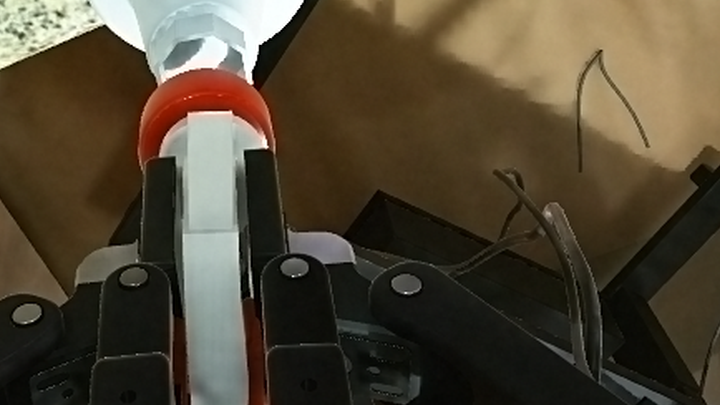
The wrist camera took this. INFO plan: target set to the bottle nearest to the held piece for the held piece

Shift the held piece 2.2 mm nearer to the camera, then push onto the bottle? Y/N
No. Tilt the held piece's back end 8 degrees further from the camera, pivoting on its leading end. Then make that move, and guide it straight on.

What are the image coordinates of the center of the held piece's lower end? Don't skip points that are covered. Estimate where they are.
(205, 128)

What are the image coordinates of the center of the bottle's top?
(203, 75)

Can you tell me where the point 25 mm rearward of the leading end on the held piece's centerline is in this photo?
(208, 173)

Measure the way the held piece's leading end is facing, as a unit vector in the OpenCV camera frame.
[-0.03, -0.35, 0.94]

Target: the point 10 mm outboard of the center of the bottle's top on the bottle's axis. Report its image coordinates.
(204, 94)

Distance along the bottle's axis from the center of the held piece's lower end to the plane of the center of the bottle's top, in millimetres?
23.7 mm

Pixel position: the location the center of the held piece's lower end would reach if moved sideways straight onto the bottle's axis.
(205, 121)

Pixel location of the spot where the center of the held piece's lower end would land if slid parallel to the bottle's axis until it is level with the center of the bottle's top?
(203, 82)
